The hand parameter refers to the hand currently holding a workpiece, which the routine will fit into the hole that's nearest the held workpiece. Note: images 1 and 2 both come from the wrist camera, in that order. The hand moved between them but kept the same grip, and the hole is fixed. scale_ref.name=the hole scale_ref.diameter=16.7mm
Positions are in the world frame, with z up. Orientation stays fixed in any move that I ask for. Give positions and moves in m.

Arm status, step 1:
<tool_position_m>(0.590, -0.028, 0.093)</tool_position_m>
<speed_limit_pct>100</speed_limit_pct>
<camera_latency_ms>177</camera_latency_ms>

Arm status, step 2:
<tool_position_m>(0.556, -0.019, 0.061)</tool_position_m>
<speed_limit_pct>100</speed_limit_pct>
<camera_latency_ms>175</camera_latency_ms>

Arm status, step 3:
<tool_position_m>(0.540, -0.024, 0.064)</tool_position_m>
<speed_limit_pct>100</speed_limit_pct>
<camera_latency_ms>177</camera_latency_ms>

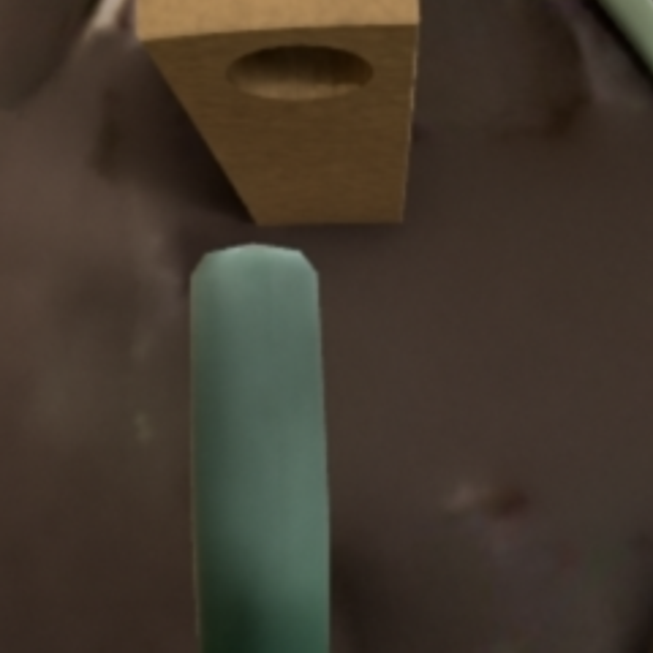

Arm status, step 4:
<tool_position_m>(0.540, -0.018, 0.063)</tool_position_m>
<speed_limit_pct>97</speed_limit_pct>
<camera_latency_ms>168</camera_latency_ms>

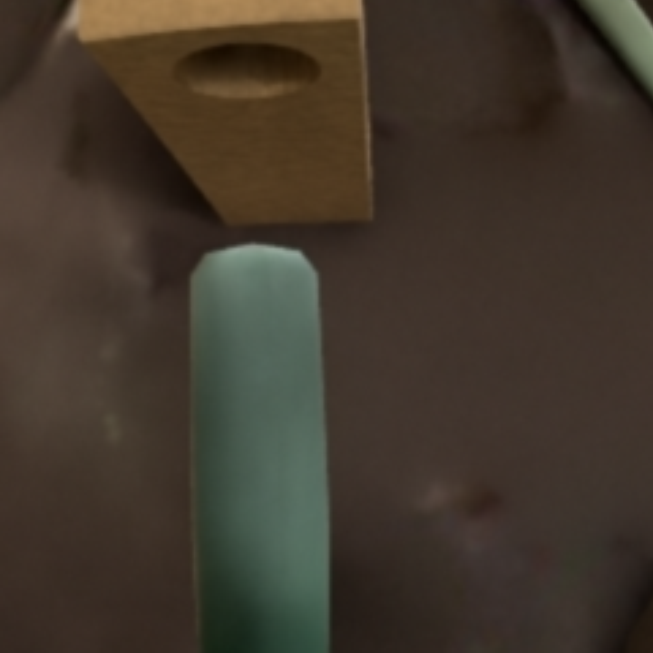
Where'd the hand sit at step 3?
(0.540, -0.024, 0.064)
